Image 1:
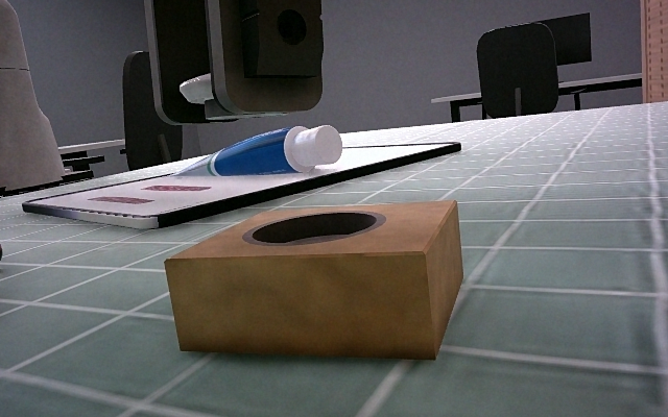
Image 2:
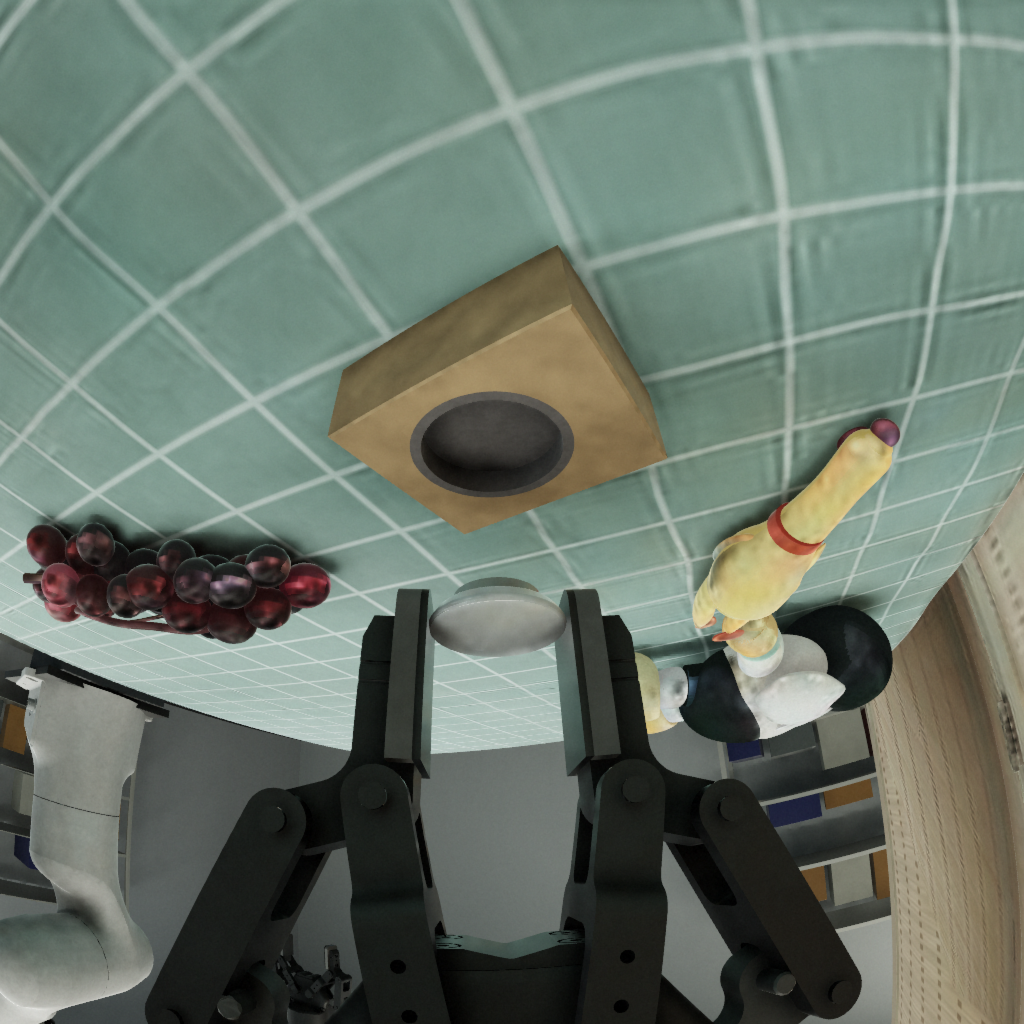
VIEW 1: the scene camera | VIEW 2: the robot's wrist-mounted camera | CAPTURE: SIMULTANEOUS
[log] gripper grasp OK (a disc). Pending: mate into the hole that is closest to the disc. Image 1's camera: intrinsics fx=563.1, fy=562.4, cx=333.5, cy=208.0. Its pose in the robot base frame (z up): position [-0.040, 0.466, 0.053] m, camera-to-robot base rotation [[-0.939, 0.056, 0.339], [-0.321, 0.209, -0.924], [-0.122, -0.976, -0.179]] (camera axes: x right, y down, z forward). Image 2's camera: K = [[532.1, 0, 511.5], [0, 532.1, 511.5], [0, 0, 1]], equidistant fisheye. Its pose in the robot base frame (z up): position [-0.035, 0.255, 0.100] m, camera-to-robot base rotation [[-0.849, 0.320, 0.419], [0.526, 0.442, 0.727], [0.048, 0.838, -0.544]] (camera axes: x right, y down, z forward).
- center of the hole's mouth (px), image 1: (314, 226)
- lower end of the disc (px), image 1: (247, 116)
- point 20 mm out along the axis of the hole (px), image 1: (304, 149)
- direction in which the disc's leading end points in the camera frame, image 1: [0.06, 0.99, 0.12]
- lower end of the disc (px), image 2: (496, 599)
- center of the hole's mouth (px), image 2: (492, 450)
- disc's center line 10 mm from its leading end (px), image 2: (497, 640)
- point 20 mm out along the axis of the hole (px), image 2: (494, 525)
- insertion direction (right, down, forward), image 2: [-0.05, -0.84, 0.54]
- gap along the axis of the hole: 29.9 mm
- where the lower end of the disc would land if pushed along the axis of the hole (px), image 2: (492, 488)
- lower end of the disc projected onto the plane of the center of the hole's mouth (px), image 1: (265, 240)
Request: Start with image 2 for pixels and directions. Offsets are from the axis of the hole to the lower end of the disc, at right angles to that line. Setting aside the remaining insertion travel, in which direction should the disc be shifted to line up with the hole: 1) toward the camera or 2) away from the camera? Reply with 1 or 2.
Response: 1
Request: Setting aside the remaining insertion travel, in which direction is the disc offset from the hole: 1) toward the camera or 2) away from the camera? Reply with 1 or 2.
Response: 2
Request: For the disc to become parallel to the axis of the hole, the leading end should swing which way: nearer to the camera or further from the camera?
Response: nearer
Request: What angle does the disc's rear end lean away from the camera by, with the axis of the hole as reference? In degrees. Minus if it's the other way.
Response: -5
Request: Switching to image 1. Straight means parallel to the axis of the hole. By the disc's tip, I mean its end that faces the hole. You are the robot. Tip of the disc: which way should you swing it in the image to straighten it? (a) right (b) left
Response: a
